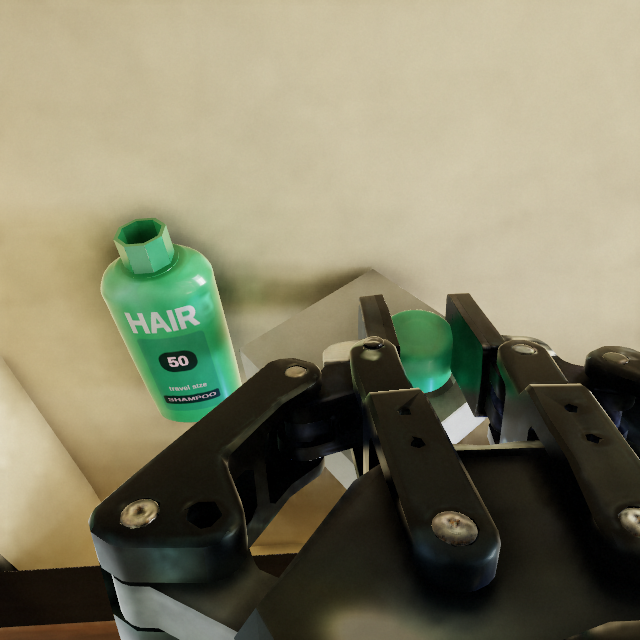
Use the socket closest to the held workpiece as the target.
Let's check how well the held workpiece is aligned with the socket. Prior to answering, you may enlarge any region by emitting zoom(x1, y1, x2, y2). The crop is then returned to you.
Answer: zoom(330, 310, 490, 470)
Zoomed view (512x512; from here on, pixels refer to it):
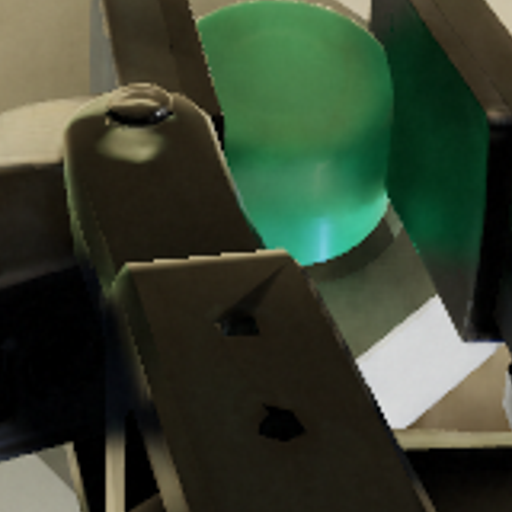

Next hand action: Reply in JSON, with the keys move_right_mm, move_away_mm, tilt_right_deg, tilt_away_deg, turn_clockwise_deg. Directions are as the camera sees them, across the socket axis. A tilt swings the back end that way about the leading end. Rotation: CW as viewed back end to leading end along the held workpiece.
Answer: {"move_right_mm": 1.9, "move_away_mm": 4.3, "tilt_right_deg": 0, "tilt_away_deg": -1, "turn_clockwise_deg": 0}
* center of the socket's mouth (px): (288, 192)
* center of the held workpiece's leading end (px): (270, 179)
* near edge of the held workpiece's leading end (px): (262, 270)
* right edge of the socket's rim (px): (406, 203)
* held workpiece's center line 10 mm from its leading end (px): (275, 109)
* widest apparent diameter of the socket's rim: 234 px
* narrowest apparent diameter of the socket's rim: 174 px
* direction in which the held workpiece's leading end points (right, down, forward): [0.07, 0.73, 0.68]
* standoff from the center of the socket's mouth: 6.9 mm
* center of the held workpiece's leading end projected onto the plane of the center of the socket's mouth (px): (267, 222)
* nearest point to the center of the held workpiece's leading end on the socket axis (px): (291, 148)
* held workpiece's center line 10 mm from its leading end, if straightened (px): (275, 110)
